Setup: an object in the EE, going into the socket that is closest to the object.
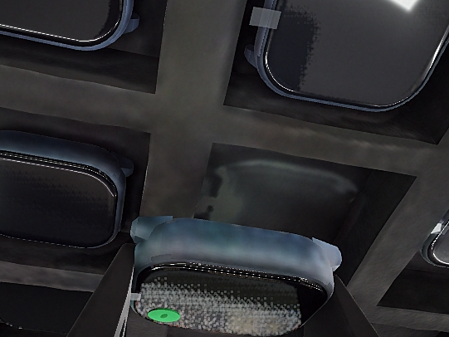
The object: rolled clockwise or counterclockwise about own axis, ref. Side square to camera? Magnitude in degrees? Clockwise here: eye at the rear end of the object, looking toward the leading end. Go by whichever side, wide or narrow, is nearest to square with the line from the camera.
12 deg clockwise
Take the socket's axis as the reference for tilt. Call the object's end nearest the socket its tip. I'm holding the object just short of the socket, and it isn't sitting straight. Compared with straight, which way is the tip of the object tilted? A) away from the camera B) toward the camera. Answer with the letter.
B
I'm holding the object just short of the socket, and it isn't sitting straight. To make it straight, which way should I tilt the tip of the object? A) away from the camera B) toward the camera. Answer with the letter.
A
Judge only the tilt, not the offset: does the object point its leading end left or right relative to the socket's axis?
Right
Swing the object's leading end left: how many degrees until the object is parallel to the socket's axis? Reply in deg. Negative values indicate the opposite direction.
5
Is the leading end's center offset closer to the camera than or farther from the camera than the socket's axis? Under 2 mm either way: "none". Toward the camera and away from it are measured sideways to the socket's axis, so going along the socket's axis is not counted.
Closer
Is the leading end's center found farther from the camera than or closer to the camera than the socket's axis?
Closer
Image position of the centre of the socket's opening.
(284, 235)
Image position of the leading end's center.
(227, 253)
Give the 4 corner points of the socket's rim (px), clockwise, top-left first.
(211, 139), (418, 175), (335, 303), (176, 283)
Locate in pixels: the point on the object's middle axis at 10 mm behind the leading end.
(226, 290)
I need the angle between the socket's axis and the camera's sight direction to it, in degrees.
46
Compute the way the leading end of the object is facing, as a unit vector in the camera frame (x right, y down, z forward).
[0.04, -0.80, 0.60]
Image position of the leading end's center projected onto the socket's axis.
(294, 287)
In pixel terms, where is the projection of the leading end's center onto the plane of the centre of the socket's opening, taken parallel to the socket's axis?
(225, 201)
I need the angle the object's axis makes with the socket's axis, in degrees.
13
